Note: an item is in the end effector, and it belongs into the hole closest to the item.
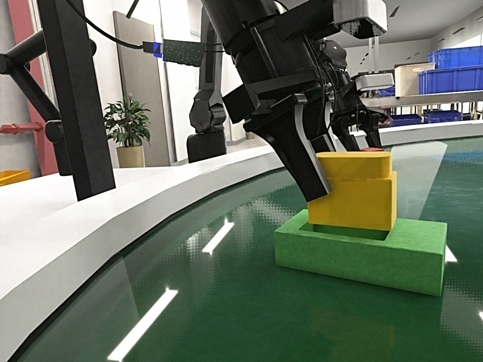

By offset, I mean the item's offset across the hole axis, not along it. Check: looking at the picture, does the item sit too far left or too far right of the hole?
Too far right
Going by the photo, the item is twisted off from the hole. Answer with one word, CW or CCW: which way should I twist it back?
CW
